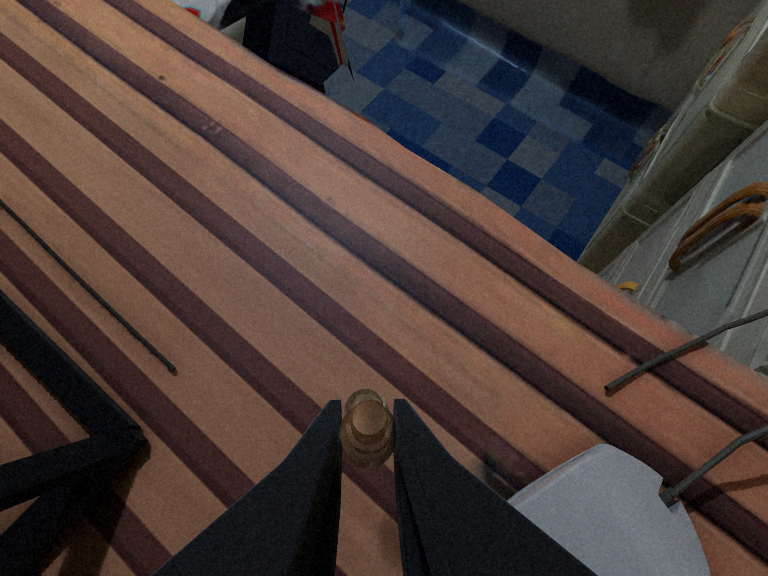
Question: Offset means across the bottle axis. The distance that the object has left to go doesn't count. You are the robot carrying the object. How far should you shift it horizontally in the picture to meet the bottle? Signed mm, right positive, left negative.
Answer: -1.3 mm
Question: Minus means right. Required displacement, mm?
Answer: 1.3 mm
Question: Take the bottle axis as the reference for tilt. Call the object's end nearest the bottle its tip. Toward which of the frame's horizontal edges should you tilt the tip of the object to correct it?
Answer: Toward the top edge
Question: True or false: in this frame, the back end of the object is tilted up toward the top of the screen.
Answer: True
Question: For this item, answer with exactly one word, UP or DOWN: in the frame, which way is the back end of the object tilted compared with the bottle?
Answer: UP
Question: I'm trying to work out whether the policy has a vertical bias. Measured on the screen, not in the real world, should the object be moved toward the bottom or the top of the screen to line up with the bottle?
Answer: Top
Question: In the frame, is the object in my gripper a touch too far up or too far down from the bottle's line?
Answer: down
